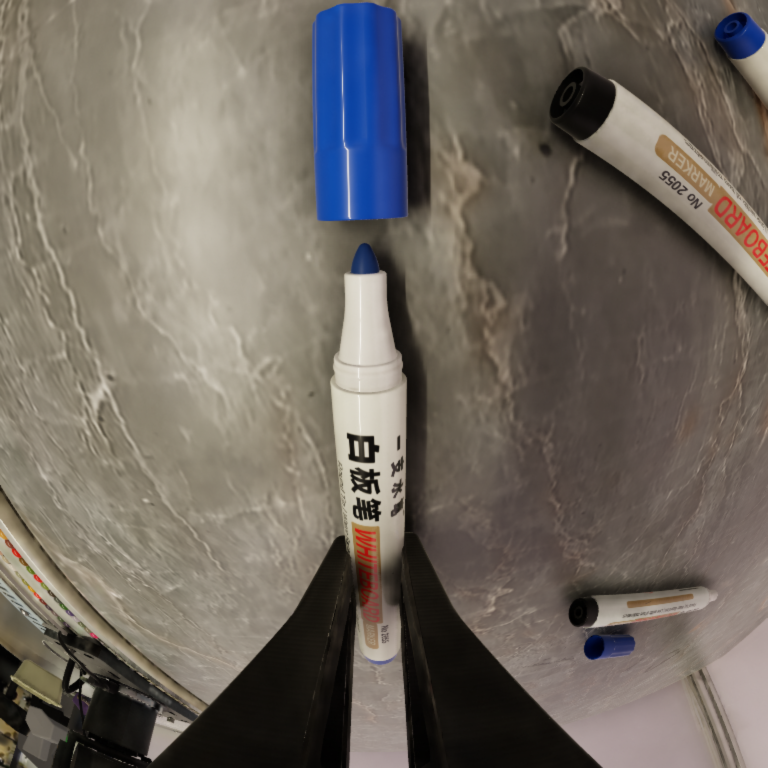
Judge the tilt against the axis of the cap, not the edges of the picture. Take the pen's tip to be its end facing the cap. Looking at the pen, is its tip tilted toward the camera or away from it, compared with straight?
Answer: away
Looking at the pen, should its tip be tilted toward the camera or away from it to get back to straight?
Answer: toward
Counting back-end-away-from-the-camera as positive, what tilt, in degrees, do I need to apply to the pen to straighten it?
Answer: 4 degrees
